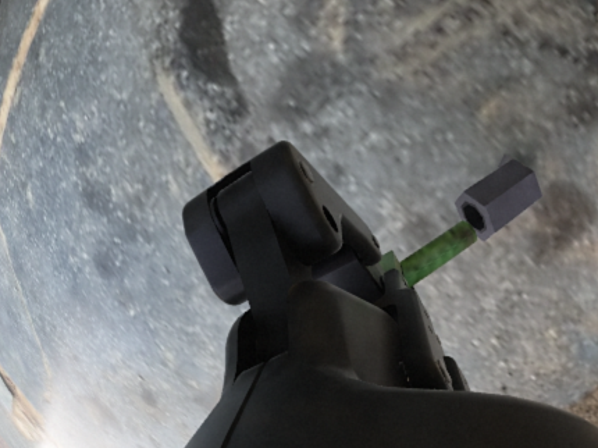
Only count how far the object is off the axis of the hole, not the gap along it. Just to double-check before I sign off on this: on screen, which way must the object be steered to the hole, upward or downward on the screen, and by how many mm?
Upward, 4 mm
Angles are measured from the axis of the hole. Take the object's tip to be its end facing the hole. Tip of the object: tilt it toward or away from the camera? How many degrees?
Away, 5°
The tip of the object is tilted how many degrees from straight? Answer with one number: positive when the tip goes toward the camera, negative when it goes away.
+5°
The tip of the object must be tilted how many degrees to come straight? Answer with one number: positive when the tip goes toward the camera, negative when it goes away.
-5°
